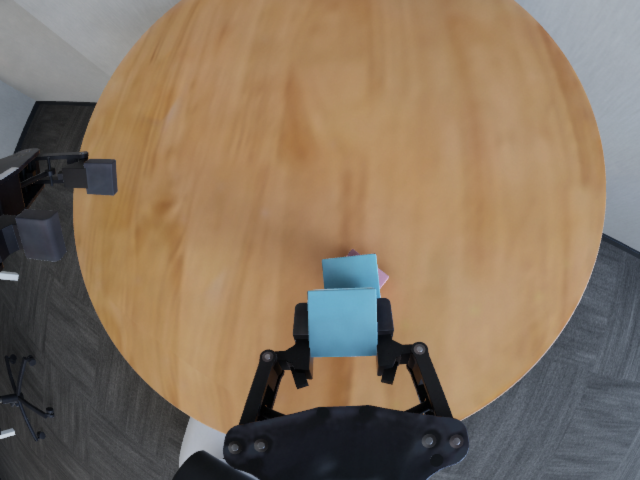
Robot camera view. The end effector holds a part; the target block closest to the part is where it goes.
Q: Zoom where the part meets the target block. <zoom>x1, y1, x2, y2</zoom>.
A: <zoom>230, 220, 430, 420</zoom>
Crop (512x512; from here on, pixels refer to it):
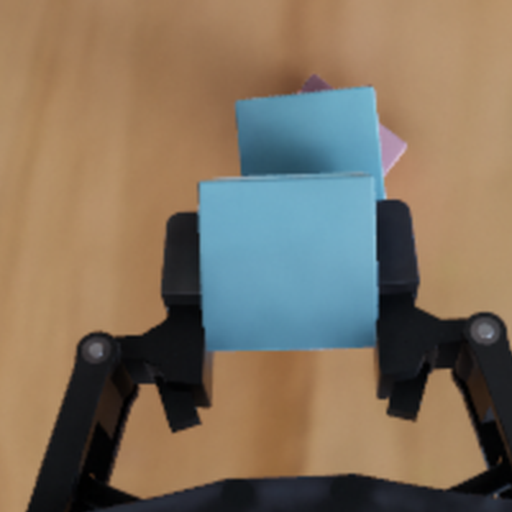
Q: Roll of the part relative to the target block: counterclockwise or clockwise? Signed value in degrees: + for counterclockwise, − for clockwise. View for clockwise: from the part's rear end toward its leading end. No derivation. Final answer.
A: -4
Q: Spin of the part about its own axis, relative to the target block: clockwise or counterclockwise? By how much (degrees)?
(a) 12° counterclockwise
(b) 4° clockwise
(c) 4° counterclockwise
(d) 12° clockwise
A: b
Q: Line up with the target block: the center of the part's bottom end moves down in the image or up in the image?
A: Up
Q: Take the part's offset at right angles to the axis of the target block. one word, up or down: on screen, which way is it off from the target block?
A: down
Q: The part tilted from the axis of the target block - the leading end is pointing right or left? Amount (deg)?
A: Left, 4°
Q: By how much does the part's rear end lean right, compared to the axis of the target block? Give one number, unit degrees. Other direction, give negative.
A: 4
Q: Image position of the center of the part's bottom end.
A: [292, 246]
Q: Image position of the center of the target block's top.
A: [310, 163]
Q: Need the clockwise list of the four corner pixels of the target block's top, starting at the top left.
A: [233, 99], [373, 84], [388, 226], [246, 240]
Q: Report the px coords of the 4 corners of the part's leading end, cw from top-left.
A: [218, 177], [363, 171], [366, 314], [222, 318]
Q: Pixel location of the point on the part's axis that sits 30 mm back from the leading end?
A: [288, 265]
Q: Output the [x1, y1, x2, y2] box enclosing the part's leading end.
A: [218, 171, 366, 318]
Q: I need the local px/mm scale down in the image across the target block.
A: 4.7
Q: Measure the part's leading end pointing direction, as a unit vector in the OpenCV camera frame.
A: [0.10, 0.14, 0.99]
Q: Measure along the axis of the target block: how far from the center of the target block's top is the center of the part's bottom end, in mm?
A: Can't tell exactly from nearly end-on: probably 0 to 15 mm. A look from the side would help.
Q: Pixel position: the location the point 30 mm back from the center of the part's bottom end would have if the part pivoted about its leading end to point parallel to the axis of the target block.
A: [276, 265]
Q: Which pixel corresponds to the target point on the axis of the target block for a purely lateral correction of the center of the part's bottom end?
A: [309, 163]
